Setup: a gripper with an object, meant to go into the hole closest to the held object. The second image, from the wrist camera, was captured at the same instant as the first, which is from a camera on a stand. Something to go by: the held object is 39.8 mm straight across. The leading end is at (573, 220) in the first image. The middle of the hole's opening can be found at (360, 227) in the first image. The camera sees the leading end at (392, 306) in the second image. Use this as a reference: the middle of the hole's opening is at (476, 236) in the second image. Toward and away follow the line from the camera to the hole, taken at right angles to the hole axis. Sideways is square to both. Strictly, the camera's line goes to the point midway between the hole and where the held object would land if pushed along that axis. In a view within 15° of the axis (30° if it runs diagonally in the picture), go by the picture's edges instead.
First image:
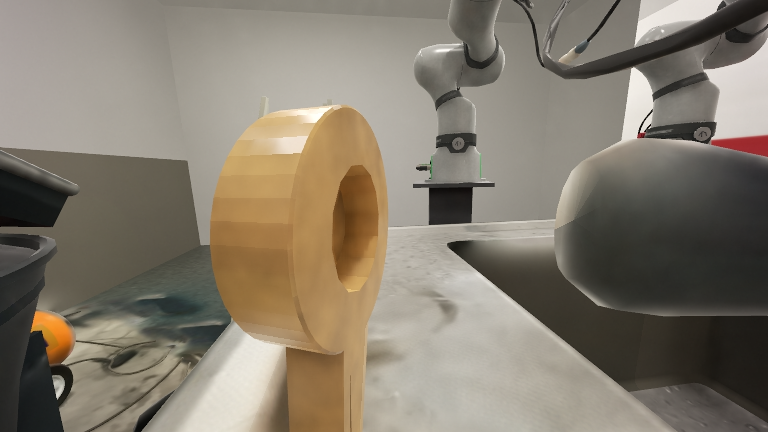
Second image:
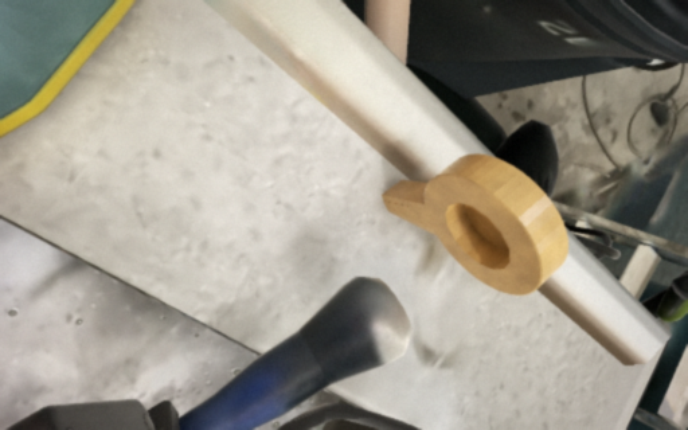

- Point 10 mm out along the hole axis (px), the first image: (390, 228)
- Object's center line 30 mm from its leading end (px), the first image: (745, 237)
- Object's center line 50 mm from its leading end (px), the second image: (295, 368)
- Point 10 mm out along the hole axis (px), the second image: (462, 248)
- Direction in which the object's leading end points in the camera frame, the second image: [0.85, -0.47, 0.25]
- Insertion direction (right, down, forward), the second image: [0.77, -0.56, 0.30]
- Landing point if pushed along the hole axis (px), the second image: (480, 232)
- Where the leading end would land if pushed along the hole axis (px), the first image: (356, 214)

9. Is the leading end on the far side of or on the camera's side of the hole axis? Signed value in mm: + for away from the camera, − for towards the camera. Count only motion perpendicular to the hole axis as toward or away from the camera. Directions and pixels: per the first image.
-4.3

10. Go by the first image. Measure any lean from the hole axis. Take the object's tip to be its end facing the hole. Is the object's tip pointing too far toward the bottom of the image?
No

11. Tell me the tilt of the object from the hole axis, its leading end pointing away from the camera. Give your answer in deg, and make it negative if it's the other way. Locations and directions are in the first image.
+4.5

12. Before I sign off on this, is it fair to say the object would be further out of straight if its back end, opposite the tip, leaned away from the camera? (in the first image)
No

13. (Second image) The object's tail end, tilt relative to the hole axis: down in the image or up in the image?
Up
